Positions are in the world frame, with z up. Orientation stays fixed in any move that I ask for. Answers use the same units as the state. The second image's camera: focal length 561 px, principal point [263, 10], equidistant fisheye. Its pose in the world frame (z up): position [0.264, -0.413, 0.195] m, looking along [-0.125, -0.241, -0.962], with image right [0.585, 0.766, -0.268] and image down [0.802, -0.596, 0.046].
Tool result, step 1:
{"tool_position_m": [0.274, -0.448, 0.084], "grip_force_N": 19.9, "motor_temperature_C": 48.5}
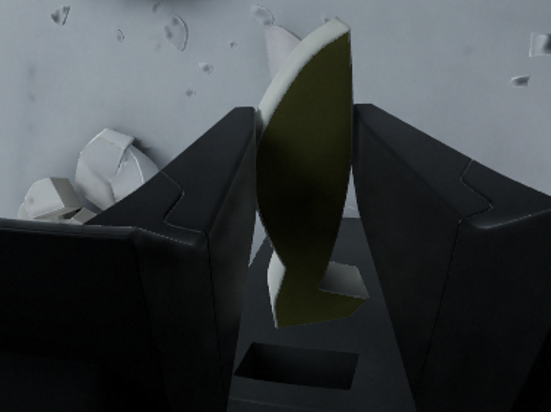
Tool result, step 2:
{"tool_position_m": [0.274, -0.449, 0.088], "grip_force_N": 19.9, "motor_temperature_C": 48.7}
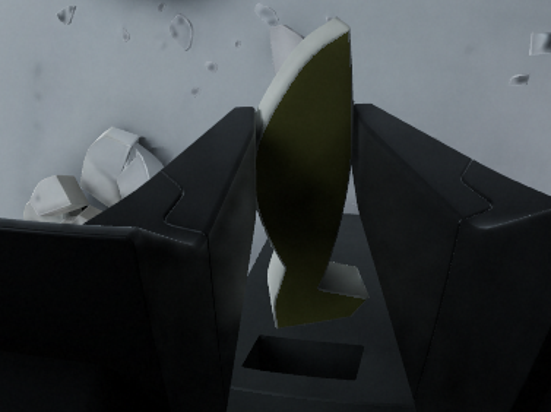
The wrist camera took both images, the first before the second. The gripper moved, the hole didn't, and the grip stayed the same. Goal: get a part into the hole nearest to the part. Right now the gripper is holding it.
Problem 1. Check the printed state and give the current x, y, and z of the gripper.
[0.274, -0.449, 0.088]
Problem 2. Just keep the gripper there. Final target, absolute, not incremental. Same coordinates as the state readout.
[0.274, -0.449, 0.088]
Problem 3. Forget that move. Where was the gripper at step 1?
[0.274, -0.448, 0.084]
